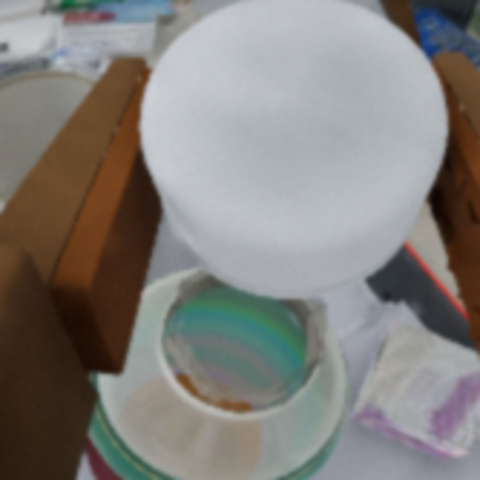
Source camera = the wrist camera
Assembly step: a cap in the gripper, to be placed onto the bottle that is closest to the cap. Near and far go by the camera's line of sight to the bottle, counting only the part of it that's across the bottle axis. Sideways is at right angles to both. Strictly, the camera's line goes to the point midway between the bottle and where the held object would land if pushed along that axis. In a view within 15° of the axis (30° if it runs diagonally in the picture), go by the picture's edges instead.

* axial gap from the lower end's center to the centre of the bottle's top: 2.97 cm
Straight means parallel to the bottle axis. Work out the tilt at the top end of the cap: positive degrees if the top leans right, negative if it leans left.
-7.3°
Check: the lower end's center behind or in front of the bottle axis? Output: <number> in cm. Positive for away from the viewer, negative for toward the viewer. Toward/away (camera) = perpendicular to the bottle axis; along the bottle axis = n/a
+0.75
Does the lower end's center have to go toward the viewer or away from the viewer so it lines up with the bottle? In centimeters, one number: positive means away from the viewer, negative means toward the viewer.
-0.75
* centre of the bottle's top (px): (250, 322)
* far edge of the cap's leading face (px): (328, 74)
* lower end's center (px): (292, 173)
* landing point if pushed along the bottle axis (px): (251, 277)
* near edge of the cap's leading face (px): (244, 292)
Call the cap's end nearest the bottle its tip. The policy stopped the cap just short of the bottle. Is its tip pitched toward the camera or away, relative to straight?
Its tip is pitched away from the camera.
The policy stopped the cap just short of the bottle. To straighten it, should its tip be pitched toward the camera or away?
Its tip should be pitched toward the camera.
